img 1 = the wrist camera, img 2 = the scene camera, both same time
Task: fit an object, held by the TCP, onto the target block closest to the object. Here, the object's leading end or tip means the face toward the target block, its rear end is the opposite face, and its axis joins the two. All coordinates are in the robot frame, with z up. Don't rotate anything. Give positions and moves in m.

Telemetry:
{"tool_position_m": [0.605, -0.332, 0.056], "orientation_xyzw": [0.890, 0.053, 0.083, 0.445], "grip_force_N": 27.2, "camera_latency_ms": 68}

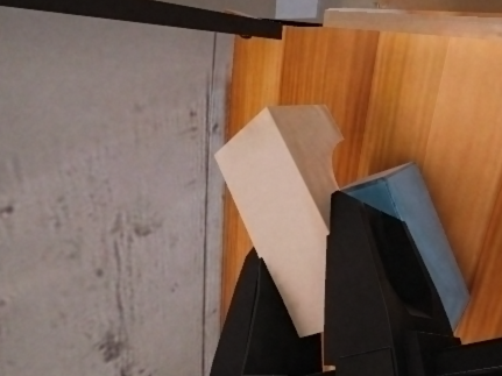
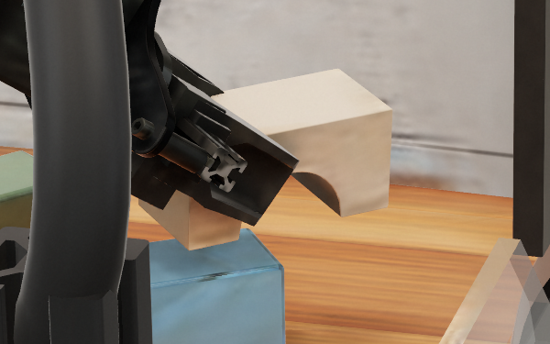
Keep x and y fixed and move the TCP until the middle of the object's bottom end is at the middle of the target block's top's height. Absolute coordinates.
[0.605, -0.332, 0.045]
